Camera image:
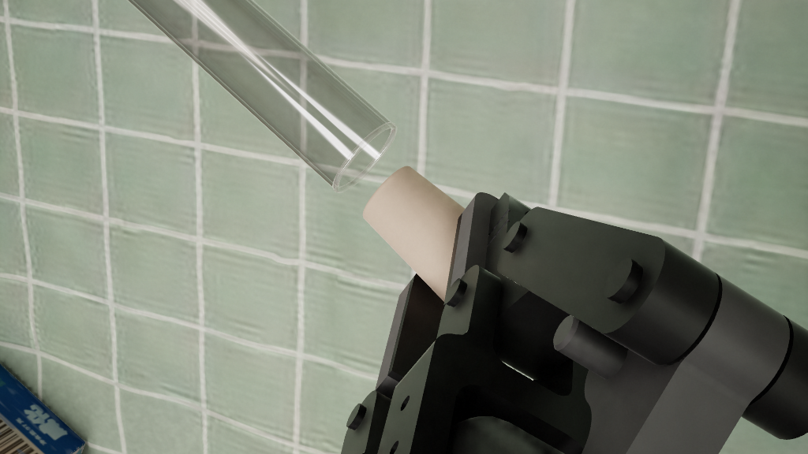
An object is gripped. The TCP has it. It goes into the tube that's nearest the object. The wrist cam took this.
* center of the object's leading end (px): [385, 191]
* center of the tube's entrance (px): [367, 159]
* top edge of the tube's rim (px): [393, 130]
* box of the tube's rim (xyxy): [340, 129, 394, 189]
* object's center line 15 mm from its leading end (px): [435, 235]
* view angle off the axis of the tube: 76 deg
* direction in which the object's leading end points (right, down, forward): [-0.73, -0.66, 0.19]
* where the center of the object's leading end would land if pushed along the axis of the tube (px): [363, 171]
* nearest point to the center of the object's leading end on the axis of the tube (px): [390, 180]

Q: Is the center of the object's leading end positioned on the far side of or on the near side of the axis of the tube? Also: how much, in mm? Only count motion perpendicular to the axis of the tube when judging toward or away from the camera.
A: far side, 3.9 mm

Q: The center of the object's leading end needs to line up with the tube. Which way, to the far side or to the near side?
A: near side

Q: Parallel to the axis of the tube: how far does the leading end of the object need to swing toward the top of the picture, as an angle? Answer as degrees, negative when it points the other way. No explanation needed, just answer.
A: 0
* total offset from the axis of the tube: 4.6 mm
